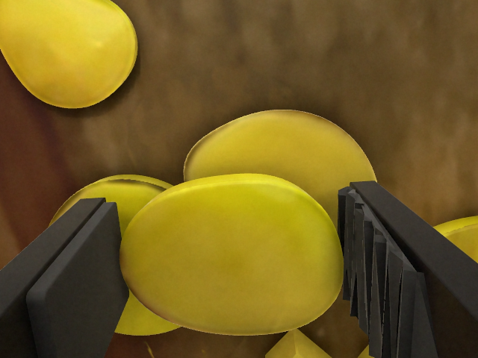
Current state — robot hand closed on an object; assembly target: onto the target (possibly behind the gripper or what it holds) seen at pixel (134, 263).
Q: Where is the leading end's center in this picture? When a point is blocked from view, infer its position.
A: (232, 245)
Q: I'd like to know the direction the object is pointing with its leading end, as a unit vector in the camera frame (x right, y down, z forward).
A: [-0.03, -0.28, 0.96]
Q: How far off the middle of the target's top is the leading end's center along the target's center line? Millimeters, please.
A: 20.0 mm
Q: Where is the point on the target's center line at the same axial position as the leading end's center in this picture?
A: (120, 295)
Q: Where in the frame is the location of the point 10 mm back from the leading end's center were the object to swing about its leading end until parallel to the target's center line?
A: (233, 262)
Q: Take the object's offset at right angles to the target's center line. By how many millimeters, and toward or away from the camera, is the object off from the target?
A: 21.1 mm toward the camera.
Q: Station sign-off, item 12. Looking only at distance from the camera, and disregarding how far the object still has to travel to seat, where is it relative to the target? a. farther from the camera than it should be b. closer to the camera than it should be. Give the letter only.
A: b
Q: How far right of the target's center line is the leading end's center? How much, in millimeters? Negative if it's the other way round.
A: 27.3
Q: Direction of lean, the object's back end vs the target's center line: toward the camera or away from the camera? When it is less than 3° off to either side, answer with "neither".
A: neither
